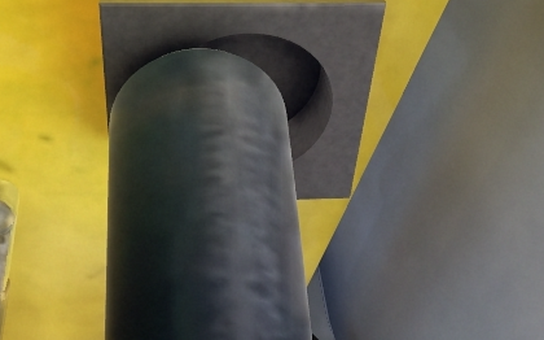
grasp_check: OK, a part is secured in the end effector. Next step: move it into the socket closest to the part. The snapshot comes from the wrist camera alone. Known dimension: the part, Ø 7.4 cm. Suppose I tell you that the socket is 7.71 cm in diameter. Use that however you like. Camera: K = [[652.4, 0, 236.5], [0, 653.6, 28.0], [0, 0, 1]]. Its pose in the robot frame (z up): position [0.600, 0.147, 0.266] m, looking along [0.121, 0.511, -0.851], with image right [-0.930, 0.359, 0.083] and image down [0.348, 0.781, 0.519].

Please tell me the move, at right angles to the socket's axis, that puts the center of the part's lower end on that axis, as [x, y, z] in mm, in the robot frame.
[-18.9, 6.5, 0.0]

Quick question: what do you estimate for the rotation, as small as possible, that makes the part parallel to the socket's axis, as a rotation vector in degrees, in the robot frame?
[-5, 2, 0]

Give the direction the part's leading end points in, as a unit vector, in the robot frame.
[0.03, 0.09, -1.00]

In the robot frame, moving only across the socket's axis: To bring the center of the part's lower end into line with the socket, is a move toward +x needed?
No

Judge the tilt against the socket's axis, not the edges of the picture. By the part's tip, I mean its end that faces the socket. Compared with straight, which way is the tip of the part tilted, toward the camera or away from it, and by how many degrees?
Away from the camera, 5°

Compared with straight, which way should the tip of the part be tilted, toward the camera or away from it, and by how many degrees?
Toward the camera, 5°
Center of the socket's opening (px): (244, 109)
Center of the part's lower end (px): (198, 120)
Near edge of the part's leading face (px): (190, 47)
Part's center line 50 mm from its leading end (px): (202, 200)
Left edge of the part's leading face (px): (115, 129)
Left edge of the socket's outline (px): (155, 119)
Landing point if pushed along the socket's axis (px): (198, 113)
